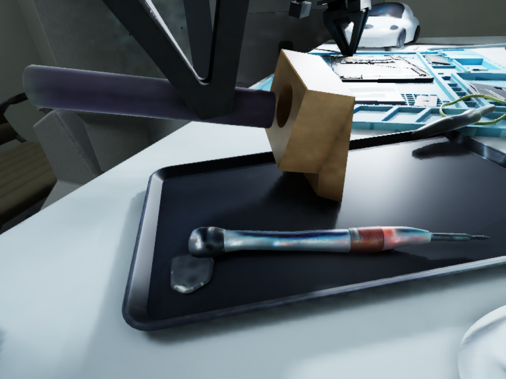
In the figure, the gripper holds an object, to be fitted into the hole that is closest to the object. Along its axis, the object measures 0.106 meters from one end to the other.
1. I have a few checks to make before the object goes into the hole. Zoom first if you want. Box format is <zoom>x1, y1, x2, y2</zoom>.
<zoom>110, 10, 300, 200</zoom>
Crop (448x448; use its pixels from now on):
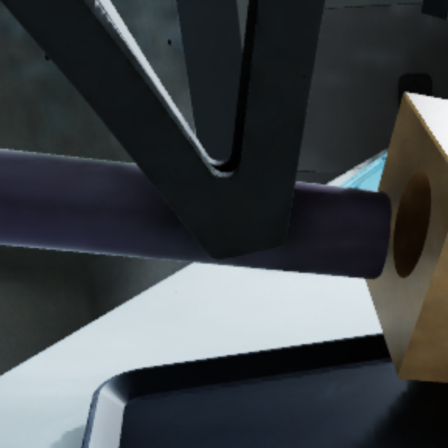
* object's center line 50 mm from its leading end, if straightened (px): (128, 204)
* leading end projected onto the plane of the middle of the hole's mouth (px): (404, 239)
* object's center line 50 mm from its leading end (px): (132, 213)
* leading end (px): (383, 237)
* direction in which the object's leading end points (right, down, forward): [0.99, 0.06, 0.13]
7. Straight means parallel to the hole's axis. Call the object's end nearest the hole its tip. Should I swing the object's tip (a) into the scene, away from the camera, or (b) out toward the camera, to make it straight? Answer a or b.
a
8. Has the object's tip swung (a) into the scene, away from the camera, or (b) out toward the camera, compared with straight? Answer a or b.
b
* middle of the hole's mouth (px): (411, 226)
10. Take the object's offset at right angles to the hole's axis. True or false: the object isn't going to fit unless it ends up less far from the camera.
True
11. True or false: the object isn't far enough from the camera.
False
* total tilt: 8 deg
